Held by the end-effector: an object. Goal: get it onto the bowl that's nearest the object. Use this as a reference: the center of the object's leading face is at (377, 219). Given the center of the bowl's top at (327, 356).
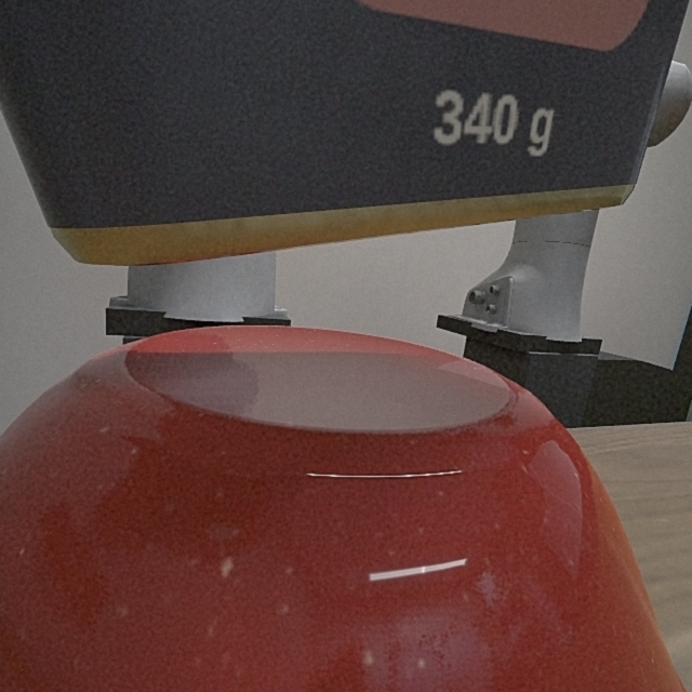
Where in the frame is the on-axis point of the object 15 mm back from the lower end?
(376, 125)
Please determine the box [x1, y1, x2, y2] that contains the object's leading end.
[51, 201, 651, 284]
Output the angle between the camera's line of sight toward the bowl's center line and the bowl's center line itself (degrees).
77°
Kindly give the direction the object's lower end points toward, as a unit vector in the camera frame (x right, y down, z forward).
[0.05, 0.91, 0.41]
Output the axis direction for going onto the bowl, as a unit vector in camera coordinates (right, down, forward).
[-0.11, 0.98, 0.19]
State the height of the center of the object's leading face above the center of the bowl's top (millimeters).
30.3 mm
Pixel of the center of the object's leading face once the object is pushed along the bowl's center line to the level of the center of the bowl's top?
(358, 375)
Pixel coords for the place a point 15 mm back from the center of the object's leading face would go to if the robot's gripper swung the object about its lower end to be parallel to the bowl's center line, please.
(388, 131)
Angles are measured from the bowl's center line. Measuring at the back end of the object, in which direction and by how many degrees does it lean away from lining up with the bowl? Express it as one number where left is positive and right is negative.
+9°
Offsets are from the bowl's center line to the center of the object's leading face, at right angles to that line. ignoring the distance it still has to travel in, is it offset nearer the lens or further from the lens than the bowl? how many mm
nearer the lens, 13.9 mm
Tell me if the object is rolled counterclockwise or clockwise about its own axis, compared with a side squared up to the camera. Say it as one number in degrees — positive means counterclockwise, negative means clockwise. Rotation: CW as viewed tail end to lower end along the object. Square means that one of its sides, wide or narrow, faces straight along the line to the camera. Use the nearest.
33
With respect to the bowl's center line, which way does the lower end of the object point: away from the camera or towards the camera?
Away
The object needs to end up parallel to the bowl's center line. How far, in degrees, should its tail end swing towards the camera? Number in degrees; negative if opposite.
-14
